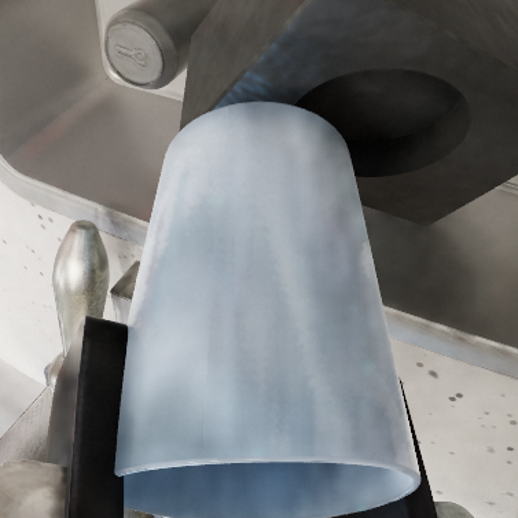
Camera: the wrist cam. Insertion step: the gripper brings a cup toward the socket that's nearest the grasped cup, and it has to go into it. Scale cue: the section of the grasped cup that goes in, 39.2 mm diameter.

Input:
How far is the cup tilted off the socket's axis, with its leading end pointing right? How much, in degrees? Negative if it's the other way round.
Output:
-5
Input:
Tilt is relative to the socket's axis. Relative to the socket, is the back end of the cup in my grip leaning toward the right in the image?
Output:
Yes
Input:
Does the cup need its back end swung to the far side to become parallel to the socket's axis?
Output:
yes
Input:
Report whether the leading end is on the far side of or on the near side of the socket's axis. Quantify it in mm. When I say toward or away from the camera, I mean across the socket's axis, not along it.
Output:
6 mm to the near side
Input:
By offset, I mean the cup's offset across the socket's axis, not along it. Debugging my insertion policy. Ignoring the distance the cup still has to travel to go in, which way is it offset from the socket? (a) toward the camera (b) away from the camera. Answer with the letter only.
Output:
a
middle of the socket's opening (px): [379, 129]
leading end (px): [257, 167]
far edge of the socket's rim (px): [373, 177]
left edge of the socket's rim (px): [285, 131]
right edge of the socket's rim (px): [470, 127]
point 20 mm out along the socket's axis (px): [385, 210]
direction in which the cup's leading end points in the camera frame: [-0.01, -0.74, 0.67]
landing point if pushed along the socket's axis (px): [259, 114]
